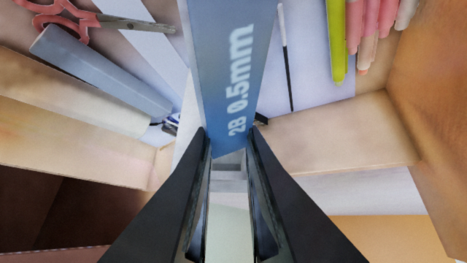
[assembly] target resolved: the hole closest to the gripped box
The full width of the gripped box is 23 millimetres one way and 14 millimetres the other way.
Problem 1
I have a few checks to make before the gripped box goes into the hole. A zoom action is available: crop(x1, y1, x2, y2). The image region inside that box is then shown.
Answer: crop(100, 10, 310, 220)
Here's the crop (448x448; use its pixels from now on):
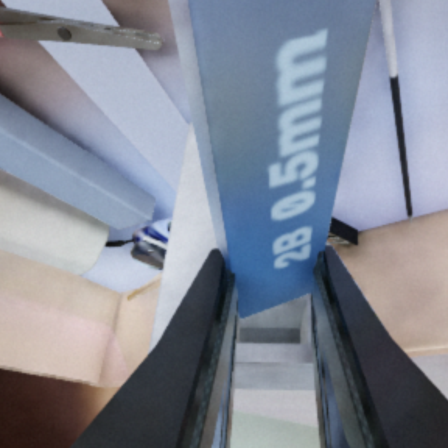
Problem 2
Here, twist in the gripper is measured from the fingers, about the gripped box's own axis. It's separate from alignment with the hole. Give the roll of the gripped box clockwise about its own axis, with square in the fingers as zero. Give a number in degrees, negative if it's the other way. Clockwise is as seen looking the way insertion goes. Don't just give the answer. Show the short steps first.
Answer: Across its leading end, its midline runs from (231, 299) to (306, 272)
Square in the fingers, that would run from (228, 285) to (310, 285)
So it's rolled about 22° counterclockwise
So: -22
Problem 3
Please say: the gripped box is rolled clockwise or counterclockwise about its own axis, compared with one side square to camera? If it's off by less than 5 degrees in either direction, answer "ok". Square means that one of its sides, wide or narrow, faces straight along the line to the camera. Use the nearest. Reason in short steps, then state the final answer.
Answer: Across its leading end, its midline runs from (231, 299) to (306, 272)
Square to the camera, that would run from (228, 285) to (310, 285)
So it's rolled about 22° counterclockwise
So: Counterclockwise
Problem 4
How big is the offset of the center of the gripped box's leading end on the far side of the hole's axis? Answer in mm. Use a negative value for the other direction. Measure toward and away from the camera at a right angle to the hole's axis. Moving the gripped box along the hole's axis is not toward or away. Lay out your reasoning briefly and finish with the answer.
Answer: Leading end at (269, 285), hole at (269, 320)
Gap along the axis ≈ 14.6 mm
Pushed straight in, it lands at (270, 304)
Its miss has a component of 16.0 px farther from the camera
Scale that way ≈ 3.05 px/mm
Offset = 16.0 / 3.05 = 5.2 mm
So: 5.2
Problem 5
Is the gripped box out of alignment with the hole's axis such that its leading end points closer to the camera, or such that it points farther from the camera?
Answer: Closer
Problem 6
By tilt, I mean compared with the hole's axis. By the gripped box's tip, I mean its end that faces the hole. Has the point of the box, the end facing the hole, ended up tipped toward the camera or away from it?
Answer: Toward the camera
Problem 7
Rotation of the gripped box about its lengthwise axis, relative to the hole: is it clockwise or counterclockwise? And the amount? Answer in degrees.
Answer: Counterclockwise, 24 degrees
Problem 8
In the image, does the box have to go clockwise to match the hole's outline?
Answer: Yes.
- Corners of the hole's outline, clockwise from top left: (232, 296), (307, 298), (307, 344), (228, 342)
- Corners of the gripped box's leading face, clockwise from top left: (223, 278), (296, 253), (317, 291), (239, 321)
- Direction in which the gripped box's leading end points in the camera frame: [-0.03, 0.55, 0.83]
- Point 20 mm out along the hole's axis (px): (268, 295)
